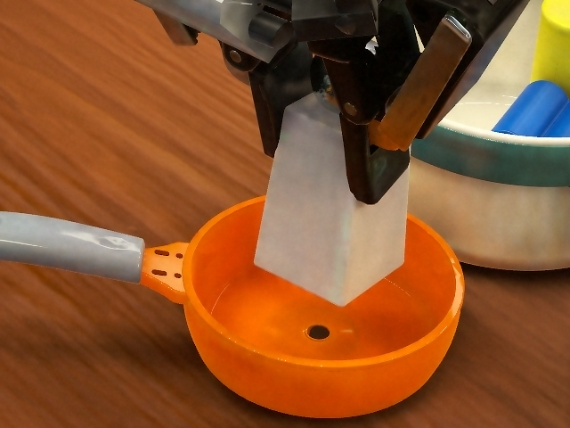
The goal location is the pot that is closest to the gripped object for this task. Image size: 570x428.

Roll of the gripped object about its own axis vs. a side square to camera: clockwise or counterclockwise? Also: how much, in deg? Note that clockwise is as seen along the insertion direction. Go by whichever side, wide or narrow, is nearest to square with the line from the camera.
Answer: Clockwise, 32 degrees
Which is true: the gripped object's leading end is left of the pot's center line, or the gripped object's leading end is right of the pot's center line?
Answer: Right
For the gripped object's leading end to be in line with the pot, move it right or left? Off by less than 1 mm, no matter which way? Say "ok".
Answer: Left
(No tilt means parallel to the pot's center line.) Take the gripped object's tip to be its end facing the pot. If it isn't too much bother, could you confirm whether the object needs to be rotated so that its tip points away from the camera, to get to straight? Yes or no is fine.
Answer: Yes
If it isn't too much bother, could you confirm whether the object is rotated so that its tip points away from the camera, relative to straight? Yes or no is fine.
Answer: No
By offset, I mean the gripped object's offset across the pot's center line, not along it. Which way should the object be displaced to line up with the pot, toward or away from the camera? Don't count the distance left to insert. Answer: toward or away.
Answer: away
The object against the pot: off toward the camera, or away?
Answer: toward the camera
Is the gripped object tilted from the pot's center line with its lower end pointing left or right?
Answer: Left
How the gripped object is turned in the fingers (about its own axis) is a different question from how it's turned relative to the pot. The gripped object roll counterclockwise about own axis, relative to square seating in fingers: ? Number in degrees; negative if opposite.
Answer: 1
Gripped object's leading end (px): (328, 265)
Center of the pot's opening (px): (323, 273)
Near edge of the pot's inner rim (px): (316, 359)
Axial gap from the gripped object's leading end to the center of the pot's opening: 4.7 mm
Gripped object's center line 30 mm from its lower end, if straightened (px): (335, 187)
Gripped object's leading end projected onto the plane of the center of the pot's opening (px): (328, 277)
